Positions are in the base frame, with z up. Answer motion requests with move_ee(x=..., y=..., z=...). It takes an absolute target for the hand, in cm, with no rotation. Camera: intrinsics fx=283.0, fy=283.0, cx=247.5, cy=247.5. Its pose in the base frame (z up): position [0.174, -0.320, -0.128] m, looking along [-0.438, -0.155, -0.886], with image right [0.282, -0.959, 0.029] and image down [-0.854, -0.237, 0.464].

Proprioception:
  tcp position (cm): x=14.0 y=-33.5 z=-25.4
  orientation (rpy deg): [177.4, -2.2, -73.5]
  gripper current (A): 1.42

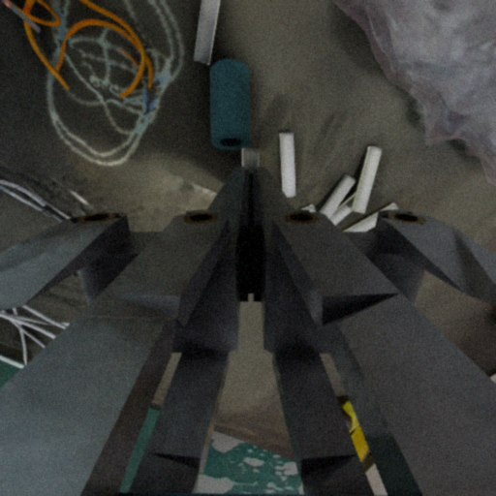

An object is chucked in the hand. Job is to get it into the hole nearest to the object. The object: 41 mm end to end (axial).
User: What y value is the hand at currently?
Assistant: -33.5
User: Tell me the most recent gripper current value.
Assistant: 1.42 A
